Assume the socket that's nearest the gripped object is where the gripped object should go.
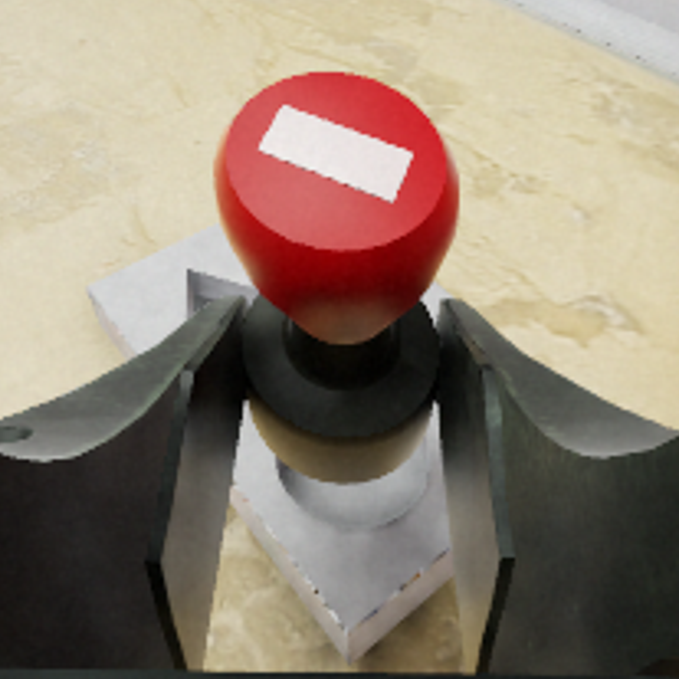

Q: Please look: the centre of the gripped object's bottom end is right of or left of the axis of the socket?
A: left
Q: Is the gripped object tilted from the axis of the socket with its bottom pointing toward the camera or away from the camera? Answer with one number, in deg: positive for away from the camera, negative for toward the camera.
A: 11
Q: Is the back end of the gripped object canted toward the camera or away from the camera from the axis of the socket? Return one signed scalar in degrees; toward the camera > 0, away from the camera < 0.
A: 11
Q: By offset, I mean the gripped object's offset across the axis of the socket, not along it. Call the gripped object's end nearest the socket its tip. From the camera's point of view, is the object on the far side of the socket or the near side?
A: The near side
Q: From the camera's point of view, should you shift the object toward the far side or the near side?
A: The far side
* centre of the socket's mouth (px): (352, 452)
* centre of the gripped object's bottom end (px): (339, 392)
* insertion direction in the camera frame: [-0.01, 0.72, 0.70]
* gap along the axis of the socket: 39.3 mm
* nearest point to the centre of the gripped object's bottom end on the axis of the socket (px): (348, 353)
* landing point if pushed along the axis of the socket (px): (344, 489)
